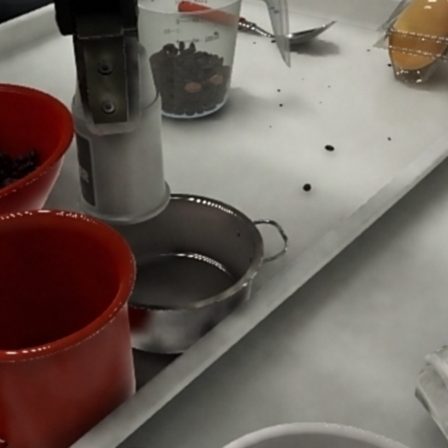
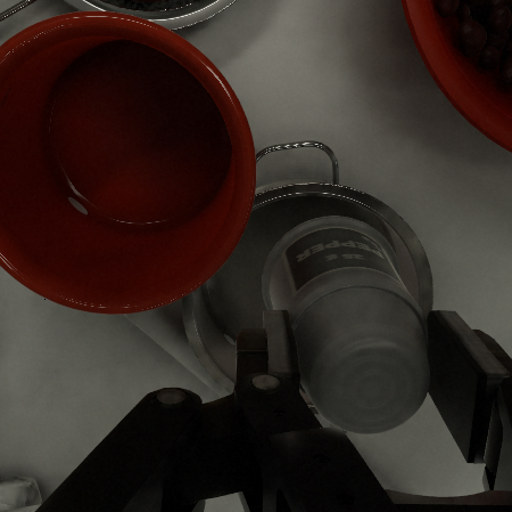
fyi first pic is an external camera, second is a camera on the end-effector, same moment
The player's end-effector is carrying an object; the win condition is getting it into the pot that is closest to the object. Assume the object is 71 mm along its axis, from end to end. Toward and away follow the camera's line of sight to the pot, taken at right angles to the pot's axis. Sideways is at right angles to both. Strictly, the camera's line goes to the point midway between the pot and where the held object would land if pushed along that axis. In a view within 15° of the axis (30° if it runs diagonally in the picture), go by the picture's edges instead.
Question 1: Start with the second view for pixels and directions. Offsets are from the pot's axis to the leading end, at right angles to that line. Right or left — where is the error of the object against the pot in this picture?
Right
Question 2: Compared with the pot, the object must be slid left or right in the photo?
Left
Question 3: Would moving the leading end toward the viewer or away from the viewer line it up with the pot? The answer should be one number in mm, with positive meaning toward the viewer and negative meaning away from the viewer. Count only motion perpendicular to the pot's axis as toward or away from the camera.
-19
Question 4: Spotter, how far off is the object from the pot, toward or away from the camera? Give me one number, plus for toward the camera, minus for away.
+19 mm
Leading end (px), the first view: (123, 198)
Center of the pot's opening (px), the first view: (168, 245)
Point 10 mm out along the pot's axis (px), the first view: (167, 230)
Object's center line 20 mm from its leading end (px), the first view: (120, 161)
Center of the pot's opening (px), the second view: (307, 306)
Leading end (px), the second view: (329, 281)
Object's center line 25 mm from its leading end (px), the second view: (341, 310)
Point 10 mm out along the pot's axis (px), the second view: (310, 317)
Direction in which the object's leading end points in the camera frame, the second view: [0.02, -0.36, 0.93]
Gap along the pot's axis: 28 mm
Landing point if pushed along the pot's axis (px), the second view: (318, 255)
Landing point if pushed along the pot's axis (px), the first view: (127, 244)
